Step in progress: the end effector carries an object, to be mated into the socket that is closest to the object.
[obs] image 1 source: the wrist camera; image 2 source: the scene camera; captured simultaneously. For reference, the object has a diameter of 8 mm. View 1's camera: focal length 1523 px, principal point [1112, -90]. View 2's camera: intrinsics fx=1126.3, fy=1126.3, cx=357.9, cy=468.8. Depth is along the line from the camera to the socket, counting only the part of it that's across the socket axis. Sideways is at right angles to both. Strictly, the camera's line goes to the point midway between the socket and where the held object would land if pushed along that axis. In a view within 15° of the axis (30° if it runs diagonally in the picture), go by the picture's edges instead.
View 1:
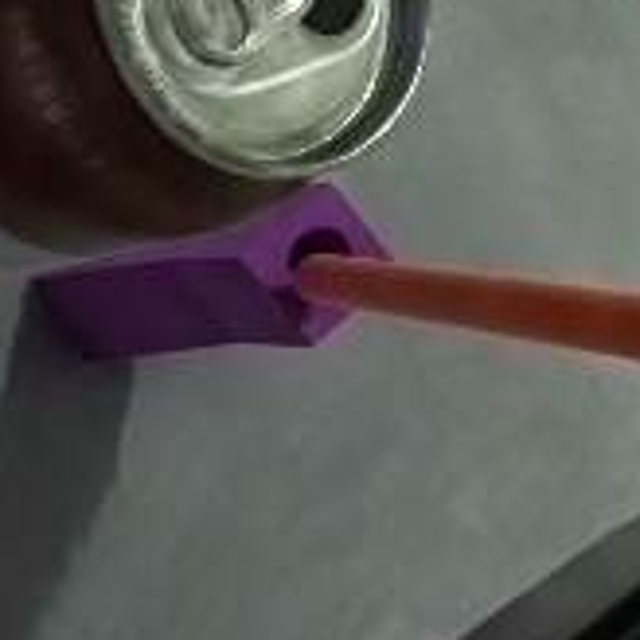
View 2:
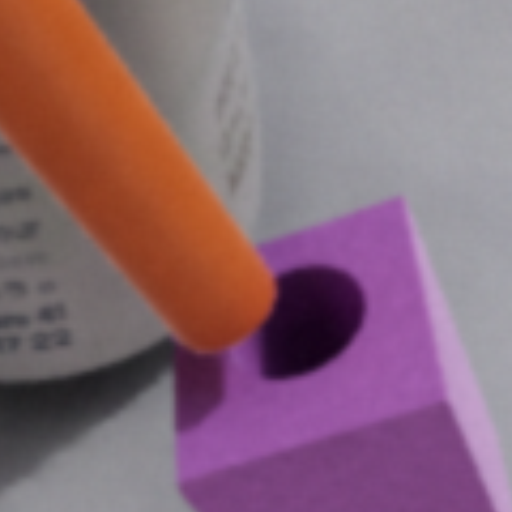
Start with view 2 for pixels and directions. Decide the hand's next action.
Swing the object's rear end 5.1° right and 2.8° towards the camera, pivoting on its leading end. Shift the object 3.8 mm right. Then push it straight in.
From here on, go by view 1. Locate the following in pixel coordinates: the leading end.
[316, 277]
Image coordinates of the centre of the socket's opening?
[320, 258]
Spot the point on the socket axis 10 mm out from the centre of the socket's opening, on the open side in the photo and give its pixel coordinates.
[346, 258]
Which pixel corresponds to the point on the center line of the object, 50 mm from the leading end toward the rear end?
[433, 294]
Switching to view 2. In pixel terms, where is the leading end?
[226, 308]
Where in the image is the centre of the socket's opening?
[295, 320]
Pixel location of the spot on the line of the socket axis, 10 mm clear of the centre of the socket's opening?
[240, 222]
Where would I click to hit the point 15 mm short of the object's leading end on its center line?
[102, 149]
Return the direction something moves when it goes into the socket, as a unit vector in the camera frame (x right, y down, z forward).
[0.31, 0.54, 0.78]
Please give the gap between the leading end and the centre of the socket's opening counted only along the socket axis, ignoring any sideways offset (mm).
4.0 mm
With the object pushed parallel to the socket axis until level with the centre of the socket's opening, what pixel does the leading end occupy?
[249, 345]
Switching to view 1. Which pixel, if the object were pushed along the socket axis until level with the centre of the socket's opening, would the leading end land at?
[306, 277]
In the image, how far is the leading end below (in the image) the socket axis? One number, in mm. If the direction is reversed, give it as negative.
3.1
